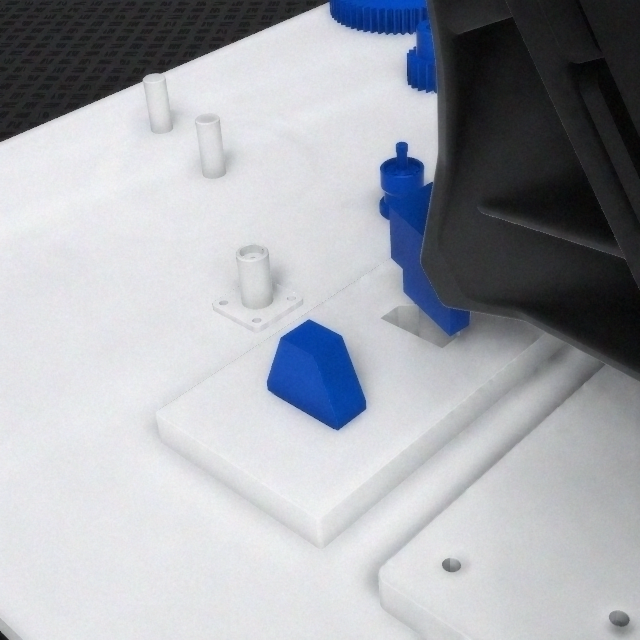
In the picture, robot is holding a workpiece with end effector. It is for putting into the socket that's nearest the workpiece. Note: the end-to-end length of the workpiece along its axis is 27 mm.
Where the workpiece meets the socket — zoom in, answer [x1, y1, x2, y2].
[370, 210, 600, 440]
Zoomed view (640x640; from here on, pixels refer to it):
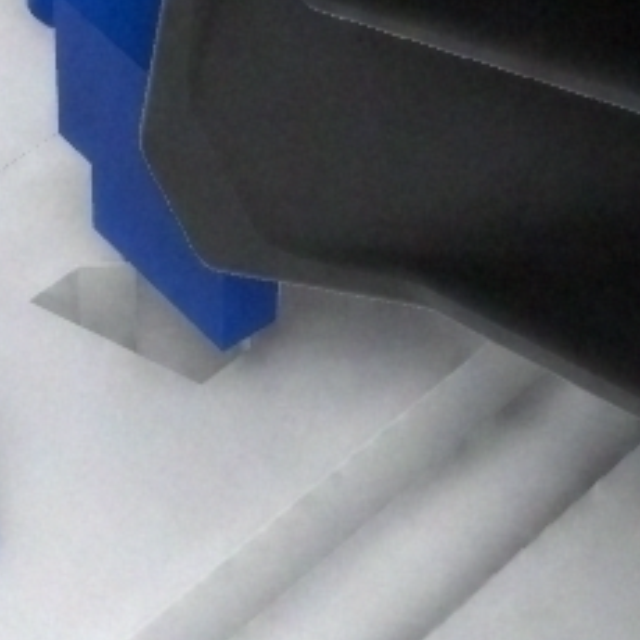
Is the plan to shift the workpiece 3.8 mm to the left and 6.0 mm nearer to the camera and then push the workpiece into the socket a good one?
Not yet. That move goes the wrong way. Tilt the workpiece's top 14° further from the camera, pivoting on its bottom. Shift the workpiece 3.8 mm to the left and 6.0 mm further from the camera. Then guide it straight in.
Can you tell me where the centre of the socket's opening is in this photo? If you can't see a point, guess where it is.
(151, 312)
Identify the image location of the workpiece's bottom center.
(197, 263)
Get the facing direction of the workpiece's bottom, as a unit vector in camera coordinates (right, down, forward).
[0.08, 0.64, 0.76]
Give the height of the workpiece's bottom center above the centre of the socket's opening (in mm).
9.3 mm
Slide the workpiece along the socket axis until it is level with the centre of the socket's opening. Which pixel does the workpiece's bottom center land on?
(196, 355)
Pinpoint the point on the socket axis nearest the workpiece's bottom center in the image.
(150, 222)
